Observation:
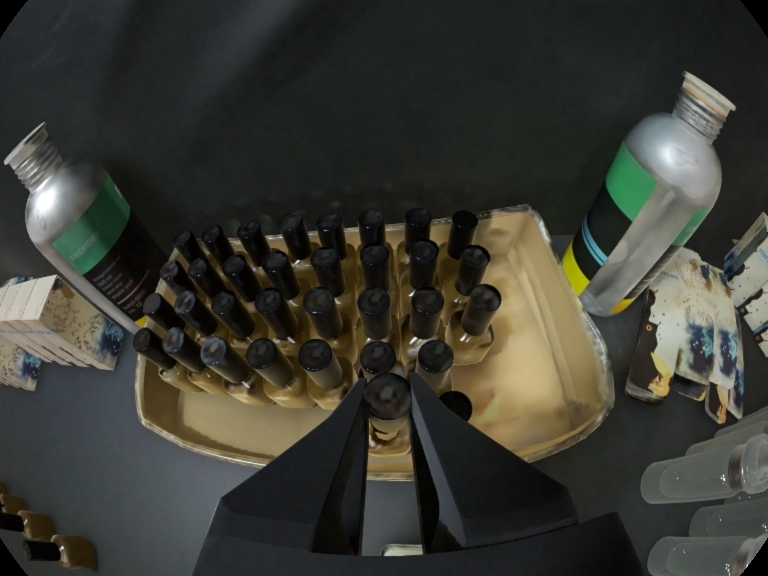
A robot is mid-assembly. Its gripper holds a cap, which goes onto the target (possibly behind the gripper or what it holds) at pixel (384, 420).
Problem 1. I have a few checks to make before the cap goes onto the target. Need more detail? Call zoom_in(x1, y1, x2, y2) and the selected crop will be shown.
zoom_in(330, 360, 430, 460)
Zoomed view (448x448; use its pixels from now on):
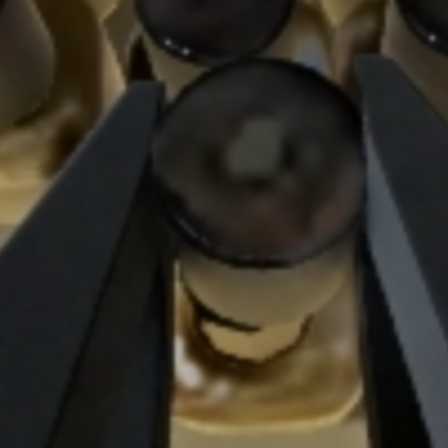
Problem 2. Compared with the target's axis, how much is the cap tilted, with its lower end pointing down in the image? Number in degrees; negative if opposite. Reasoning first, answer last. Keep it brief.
Lower end at (264, 242)
20 mm back along its center line: (262, 190)
If it were straight, that would be at (258, 194)
The difference has a component of 4.7 px up in the image
At about 12.72 px/mm, that's 4.7 / 12.72 = 0.4 mm
Its top leans asin(0.4 / 20) = 1° that way, so its lower end points down in the image
So: 1
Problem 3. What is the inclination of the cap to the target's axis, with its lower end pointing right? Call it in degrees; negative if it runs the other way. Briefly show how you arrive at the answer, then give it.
Lower end at (264, 242)
20 mm back along its center line: (262, 190)
If it were straight, that would be at (258, 194)
The difference has a component of 4.4 px right
At about 13.32 px/mm, that's 4.4 / 13.32 = 0.3 mm
Its top leans asin(0.3 / 20) = 1° that way, so its lower end points left
So: -1
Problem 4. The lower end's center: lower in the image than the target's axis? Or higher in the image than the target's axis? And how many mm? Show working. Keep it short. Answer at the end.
Lower end at (264, 242), target at (242, 270)
Gap along the axis ≈ 3.4 mm
Pushed straight on, it lands at (265, 248)
Its miss has a component of 21.7 px up in the image
Scale that way ≈ 10.61 px/mm
Offset = 21.7 / 10.61 = 2.0 mm
So: 2.0 mm higher
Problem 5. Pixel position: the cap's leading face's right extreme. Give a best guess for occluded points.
(354, 240)
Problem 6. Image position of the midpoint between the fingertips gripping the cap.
(258, 127)
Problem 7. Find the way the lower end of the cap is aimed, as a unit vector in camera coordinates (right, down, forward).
[0.02, 0.56, 0.83]
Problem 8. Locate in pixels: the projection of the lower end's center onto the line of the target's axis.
(241, 264)
